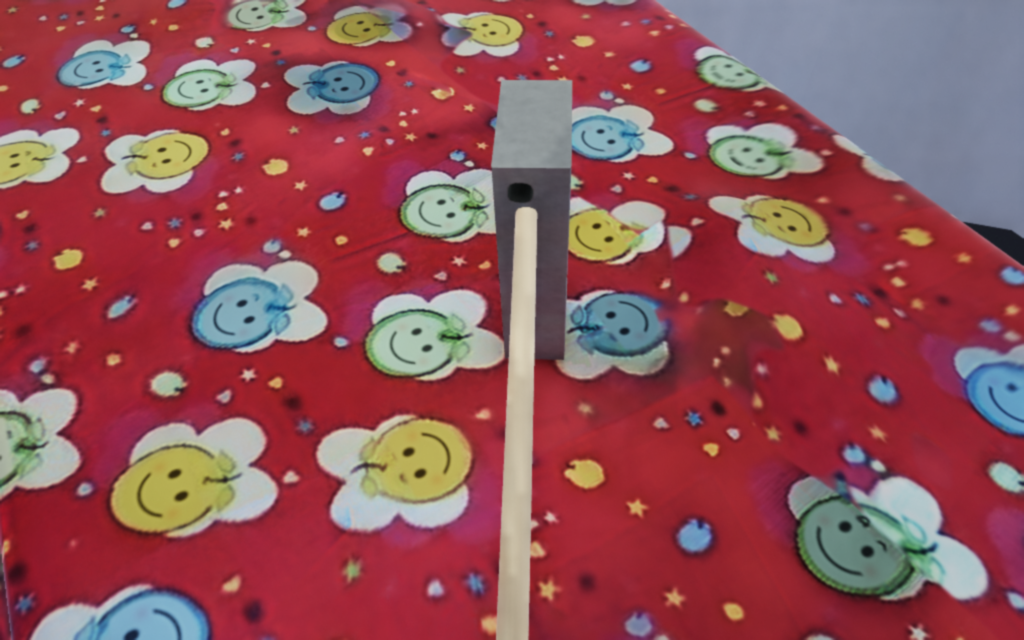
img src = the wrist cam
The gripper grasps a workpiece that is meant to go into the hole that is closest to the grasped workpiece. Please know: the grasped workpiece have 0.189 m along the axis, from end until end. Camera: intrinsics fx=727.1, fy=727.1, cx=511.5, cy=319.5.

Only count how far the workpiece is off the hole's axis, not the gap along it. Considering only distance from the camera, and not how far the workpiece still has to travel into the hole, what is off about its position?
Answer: It is too close to the camera

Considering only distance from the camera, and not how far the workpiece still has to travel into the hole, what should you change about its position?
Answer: Move it farther from the camera

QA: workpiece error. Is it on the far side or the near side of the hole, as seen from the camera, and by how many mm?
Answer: Near side, 3 mm

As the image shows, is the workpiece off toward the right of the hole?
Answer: Yes

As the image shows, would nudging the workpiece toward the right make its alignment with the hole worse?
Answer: Yes
